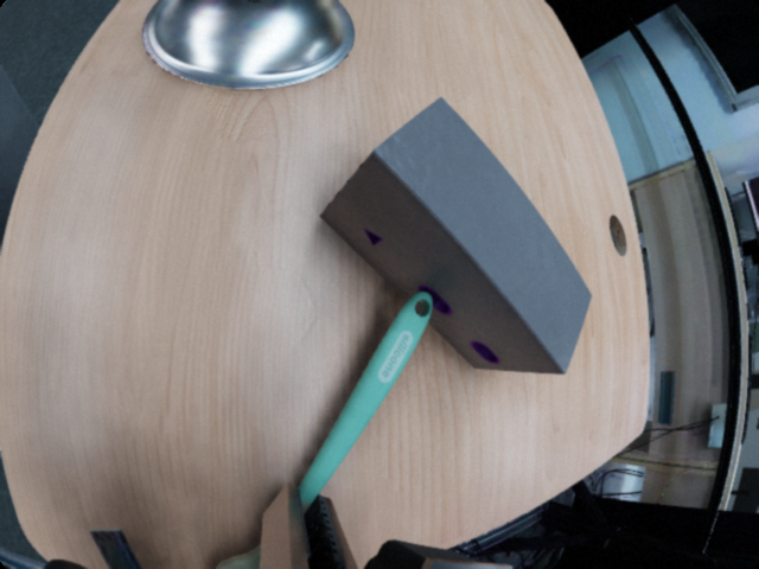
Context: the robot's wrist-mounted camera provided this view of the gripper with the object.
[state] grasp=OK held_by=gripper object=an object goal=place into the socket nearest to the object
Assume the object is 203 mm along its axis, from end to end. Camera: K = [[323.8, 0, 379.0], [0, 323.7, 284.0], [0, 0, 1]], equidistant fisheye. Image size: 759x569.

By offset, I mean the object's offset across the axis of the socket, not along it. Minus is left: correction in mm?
4.6 mm
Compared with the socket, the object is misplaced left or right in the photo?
Left
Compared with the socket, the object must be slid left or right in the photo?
Right
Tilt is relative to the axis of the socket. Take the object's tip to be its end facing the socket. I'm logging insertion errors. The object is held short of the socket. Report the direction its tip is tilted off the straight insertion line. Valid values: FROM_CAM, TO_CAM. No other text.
TO_CAM
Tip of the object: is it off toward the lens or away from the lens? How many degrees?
Toward the lens, 7°
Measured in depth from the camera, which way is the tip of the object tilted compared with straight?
Toward the camera
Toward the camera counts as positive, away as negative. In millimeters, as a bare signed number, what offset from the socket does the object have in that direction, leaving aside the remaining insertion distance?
2.2
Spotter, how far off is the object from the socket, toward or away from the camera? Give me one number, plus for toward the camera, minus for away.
+2.2 mm
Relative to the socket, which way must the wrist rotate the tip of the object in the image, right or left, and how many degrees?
Right, 5 degrees
